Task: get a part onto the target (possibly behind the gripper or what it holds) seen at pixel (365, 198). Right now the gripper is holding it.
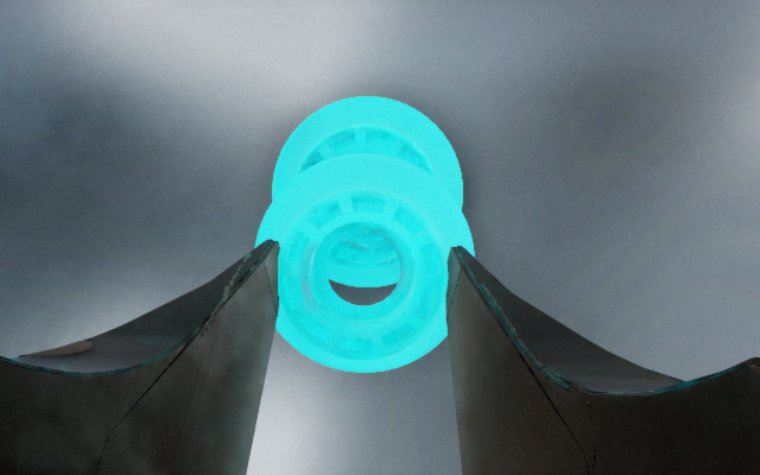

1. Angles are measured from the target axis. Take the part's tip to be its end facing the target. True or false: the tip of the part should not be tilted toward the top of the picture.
False

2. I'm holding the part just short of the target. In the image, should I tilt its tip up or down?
Up

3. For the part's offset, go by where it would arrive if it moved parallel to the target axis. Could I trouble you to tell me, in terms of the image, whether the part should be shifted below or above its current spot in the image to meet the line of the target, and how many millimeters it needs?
Above, 18.5 mm

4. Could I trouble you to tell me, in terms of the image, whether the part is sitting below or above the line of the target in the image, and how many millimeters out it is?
Below, 18.5 mm
